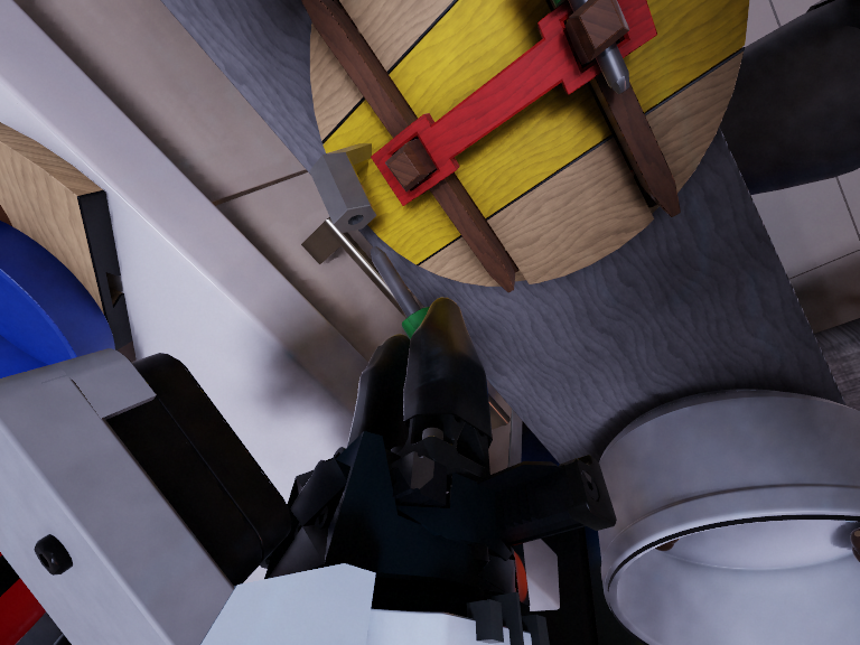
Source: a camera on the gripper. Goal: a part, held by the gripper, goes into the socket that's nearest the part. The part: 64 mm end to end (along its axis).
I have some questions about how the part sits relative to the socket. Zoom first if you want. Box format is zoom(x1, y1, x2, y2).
zoom(280, 170, 420, 310)
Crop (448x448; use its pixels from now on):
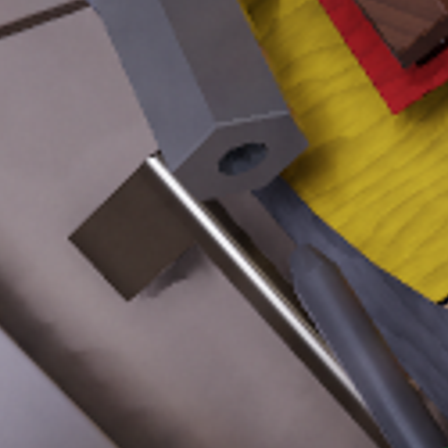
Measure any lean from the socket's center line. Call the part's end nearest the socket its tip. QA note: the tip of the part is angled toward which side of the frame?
Left
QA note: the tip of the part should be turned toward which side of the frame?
Right
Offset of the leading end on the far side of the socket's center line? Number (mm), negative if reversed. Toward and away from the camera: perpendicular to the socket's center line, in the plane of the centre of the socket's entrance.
0
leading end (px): (299, 252)
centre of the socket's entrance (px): (242, 159)
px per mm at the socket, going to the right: 6.7
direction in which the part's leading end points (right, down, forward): [-0.53, -0.83, 0.18]
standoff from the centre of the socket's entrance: 17 mm
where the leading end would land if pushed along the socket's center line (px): (254, 154)
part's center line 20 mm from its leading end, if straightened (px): (354, 370)
